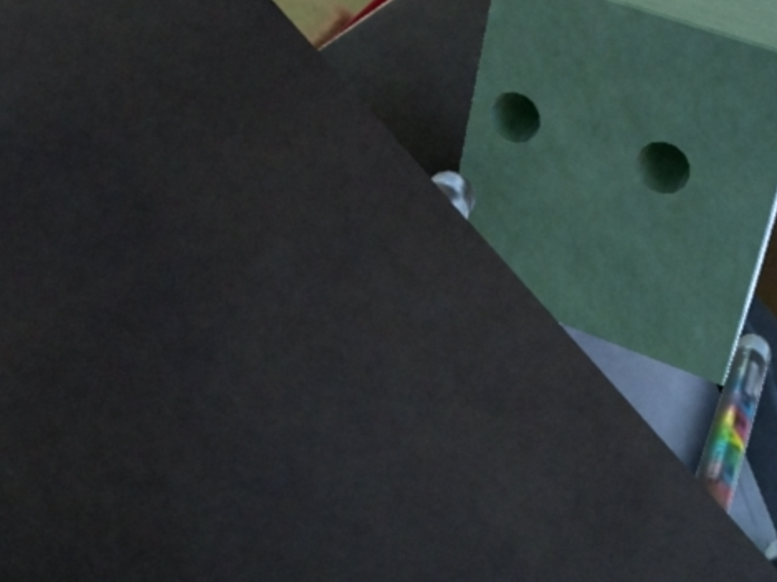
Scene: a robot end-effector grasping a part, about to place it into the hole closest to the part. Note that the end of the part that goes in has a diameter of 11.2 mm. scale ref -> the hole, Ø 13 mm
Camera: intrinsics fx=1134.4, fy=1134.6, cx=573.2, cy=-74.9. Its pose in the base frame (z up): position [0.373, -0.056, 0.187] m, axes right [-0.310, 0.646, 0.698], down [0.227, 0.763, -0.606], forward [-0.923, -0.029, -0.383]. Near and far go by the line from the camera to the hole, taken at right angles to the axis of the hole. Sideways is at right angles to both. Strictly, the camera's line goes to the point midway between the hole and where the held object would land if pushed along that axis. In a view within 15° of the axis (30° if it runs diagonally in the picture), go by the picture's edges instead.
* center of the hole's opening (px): (514,117)
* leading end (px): (450,195)
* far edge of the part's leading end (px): (433,214)
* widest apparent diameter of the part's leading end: 52 px
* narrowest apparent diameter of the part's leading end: 49 px
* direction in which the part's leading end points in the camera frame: [0.08, -0.10, 0.99]
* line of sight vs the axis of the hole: 31°
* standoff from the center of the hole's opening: 29.4 mm
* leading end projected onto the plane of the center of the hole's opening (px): (500,140)
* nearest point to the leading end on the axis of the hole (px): (465,170)
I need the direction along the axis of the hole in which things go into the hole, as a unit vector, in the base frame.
[-1.00, 0.00, 0.00]
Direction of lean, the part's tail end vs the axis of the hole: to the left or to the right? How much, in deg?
right, 5°
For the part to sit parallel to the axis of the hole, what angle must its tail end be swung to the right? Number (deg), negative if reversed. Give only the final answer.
-5
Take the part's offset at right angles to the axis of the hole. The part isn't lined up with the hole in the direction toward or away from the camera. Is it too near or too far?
Too far
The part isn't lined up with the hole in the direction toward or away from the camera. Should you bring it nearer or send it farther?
Nearer
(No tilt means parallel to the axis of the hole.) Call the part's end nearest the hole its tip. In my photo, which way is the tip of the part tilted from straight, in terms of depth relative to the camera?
Away from the camera
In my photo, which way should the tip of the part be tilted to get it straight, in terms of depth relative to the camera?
Toward the camera
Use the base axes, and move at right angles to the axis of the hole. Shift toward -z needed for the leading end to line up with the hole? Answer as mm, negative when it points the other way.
-7.0
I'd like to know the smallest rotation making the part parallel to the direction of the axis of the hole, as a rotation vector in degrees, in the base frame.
[0, 15, -3]
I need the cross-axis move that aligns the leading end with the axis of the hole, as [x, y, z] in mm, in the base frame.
[0.0, -2.2, 7.0]
